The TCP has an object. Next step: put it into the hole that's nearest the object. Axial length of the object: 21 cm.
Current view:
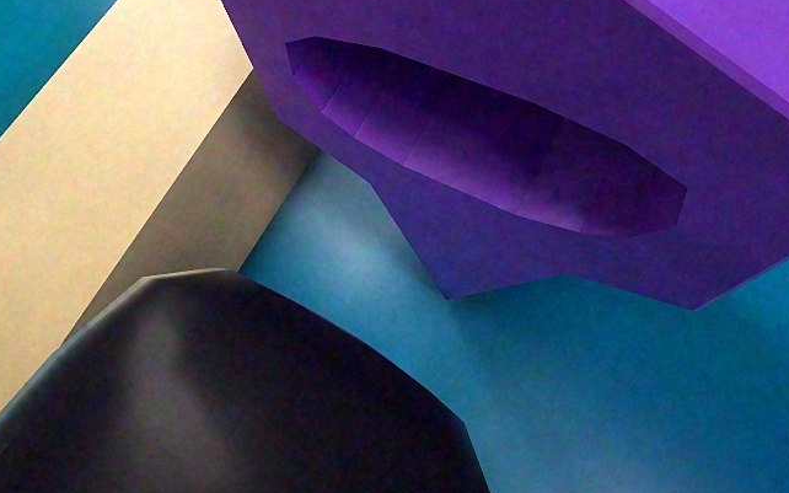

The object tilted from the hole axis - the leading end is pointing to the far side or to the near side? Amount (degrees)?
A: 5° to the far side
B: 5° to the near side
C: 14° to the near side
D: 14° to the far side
D

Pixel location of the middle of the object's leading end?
(336, 340)

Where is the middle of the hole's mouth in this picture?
(451, 140)

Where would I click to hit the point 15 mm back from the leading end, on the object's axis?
(265, 456)

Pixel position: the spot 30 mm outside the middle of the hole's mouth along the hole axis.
(344, 332)

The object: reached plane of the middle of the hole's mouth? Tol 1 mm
no

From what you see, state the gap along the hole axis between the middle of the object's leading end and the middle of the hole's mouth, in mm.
31.3 mm

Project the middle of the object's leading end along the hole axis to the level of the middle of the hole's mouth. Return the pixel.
(449, 139)

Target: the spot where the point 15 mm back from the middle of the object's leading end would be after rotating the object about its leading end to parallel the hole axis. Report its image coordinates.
(270, 458)

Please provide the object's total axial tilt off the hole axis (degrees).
14°
